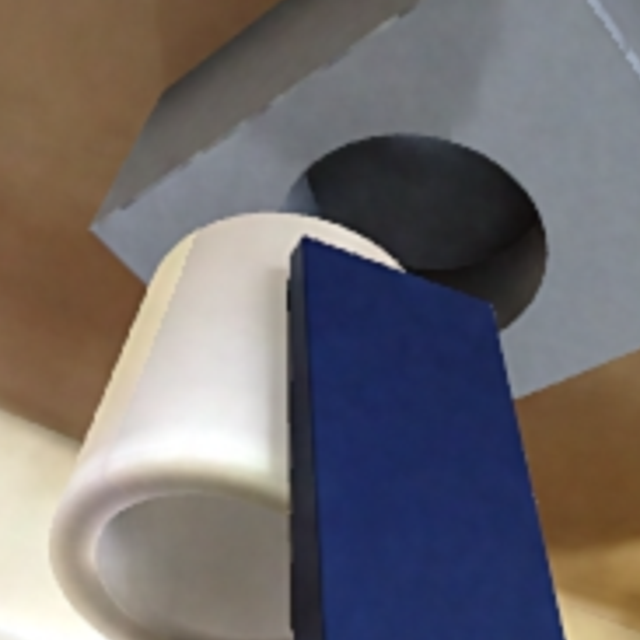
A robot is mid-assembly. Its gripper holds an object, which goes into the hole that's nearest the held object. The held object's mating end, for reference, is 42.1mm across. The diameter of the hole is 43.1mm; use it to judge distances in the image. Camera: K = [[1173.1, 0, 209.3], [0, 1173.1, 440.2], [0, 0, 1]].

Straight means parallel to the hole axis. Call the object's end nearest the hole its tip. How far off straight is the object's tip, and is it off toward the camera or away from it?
2°, away from the camera

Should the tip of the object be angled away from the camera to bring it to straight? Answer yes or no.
no

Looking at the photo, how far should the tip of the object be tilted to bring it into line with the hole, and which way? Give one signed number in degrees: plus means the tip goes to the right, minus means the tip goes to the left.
2°

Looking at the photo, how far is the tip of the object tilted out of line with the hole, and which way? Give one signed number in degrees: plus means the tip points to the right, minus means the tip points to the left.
-2°
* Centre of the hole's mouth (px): (407, 252)
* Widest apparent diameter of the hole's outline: 272 px
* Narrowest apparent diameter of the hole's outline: 217 px
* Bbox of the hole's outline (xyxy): [275, 134, 546, 353]
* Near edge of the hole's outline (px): (443, 139)
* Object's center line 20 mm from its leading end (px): (261, 425)
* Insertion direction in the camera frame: [0.25, -0.71, 0.66]
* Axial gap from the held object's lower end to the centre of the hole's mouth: 26.5 mm
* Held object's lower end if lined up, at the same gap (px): (382, 363)
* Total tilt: 3°
